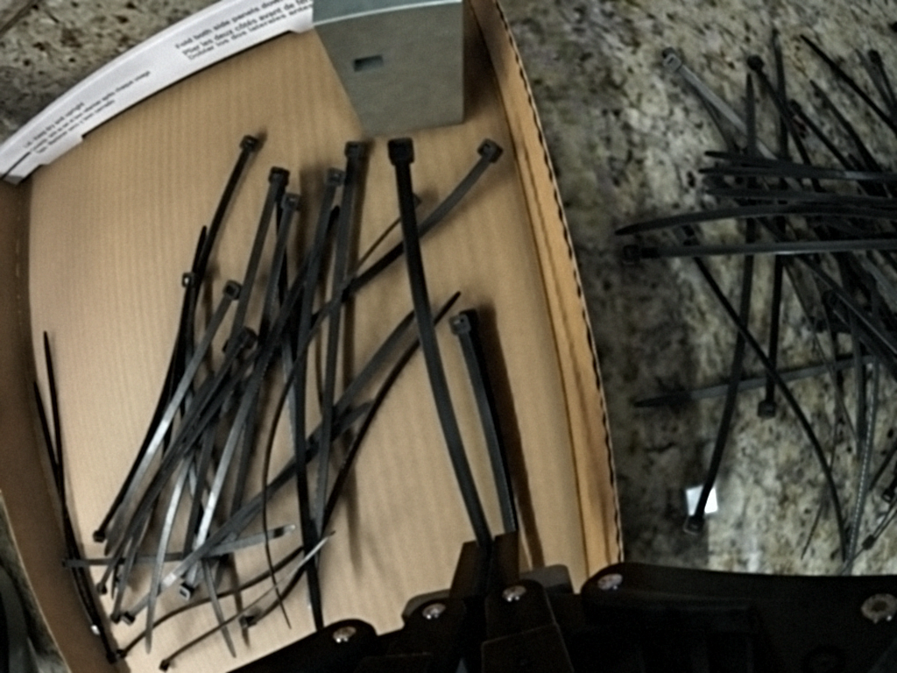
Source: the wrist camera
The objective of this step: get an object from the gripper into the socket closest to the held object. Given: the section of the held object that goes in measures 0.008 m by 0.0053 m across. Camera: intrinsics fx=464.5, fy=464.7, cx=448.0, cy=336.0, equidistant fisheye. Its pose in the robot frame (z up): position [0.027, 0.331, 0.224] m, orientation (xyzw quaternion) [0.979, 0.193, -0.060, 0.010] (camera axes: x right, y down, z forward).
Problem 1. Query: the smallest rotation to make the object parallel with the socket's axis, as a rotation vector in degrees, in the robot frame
[0, 0, -8]
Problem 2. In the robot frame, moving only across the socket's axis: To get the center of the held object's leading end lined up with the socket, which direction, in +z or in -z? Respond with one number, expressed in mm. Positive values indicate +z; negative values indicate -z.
0.6
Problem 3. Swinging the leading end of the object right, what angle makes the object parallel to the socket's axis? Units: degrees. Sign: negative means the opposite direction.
8
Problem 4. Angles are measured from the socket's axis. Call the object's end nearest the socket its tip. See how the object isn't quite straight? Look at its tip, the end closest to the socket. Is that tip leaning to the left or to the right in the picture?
Left
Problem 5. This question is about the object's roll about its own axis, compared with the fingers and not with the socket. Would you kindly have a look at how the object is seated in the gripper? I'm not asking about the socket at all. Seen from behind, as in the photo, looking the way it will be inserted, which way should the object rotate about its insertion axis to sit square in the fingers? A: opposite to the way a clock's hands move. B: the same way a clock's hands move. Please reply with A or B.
A
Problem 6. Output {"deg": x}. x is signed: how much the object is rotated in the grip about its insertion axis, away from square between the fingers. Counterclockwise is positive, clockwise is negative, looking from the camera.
{"deg": -7}
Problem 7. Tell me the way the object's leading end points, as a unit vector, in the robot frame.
[-0.61, 0.79, 0.00]
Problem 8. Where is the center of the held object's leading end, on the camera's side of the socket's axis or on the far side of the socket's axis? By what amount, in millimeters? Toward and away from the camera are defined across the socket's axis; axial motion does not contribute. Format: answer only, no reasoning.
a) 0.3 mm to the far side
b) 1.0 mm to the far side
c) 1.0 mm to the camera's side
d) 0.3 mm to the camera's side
c
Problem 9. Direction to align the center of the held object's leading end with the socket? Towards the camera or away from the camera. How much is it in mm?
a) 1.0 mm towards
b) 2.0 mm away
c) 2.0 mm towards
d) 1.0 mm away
d
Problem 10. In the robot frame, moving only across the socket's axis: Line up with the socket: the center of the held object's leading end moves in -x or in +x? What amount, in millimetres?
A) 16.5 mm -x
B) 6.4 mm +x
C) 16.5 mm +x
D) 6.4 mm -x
D
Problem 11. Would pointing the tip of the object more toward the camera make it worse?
No
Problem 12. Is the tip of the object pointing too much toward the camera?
No
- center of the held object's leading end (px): x=398, y=139
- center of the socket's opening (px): x=367, y=63
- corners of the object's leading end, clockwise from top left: x=385, y=139, x=409, y=132, x=411, y=140, x=388, y=146
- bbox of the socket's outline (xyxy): [349, 54, 385, 72]
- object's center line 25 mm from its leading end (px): x=419, y=216
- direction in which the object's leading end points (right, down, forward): [-0.26, -0.96, 0.03]
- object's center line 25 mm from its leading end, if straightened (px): x=407, y=219
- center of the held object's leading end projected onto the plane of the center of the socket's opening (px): x=390, y=59
